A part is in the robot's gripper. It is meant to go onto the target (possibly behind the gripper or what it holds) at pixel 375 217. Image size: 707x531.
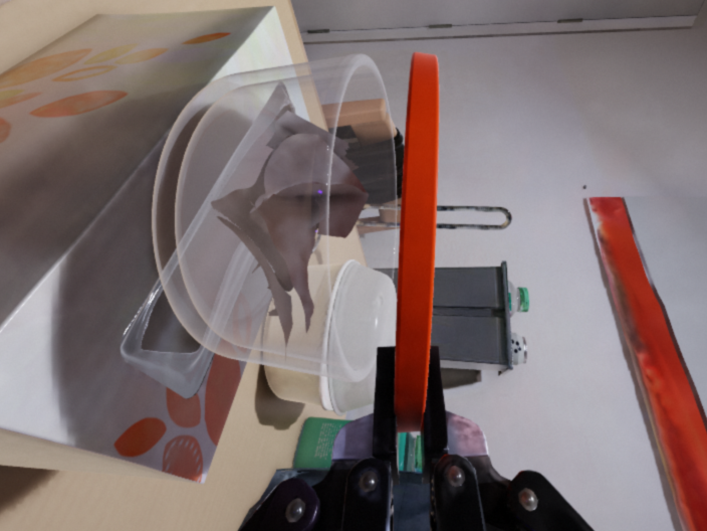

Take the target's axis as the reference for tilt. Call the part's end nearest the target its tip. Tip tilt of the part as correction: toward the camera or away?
As correction, the tip should be tilted 5.5° away from the camera.
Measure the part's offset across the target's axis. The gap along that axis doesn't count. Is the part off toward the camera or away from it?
toward
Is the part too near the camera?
Yes
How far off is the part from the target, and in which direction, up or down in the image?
8.9 mm down
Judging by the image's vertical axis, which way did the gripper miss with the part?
Down
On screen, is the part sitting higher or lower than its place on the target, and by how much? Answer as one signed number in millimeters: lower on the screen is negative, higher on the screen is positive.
-8.9 mm
